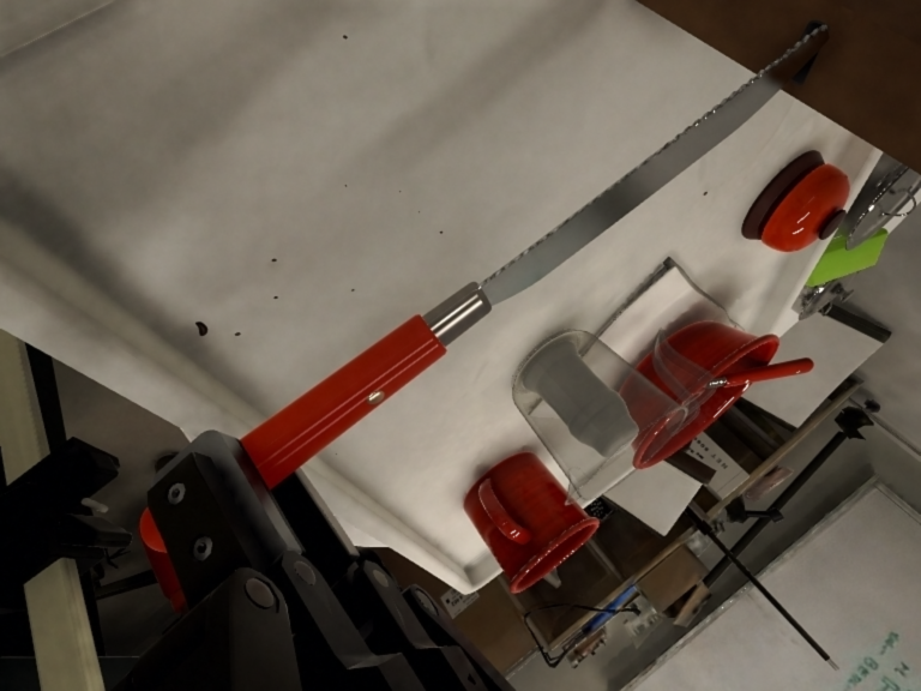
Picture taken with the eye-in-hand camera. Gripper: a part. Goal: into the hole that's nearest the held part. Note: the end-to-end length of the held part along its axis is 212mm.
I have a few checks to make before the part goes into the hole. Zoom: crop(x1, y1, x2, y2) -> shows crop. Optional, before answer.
crop(631, 0, 921, 290)
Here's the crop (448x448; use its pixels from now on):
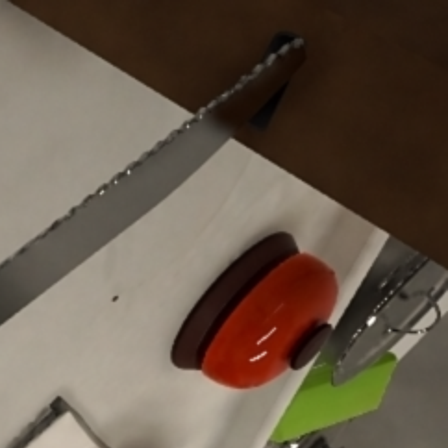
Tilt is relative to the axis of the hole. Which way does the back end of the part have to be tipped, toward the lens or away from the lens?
Toward the lens
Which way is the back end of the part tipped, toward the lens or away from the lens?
Away from the lens
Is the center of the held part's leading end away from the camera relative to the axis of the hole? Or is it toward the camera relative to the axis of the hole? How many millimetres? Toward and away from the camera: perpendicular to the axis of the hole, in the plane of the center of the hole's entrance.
11.9 mm toward
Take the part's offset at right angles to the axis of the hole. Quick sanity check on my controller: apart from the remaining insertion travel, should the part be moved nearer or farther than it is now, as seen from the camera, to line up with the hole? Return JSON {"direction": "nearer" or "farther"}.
{"direction": "farther"}
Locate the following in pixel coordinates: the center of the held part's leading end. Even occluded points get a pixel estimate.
[304, 55]
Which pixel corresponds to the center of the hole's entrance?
[269, 82]
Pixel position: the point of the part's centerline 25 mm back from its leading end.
[183, 146]
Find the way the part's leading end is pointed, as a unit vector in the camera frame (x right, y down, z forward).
[0.80, -0.60, 0.00]
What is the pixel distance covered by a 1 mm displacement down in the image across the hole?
5.6
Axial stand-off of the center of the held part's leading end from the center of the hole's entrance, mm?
4.2 mm
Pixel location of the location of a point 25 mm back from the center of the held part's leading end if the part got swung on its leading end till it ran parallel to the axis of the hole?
[190, 140]
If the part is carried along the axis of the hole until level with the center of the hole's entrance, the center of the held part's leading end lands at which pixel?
[323, 40]
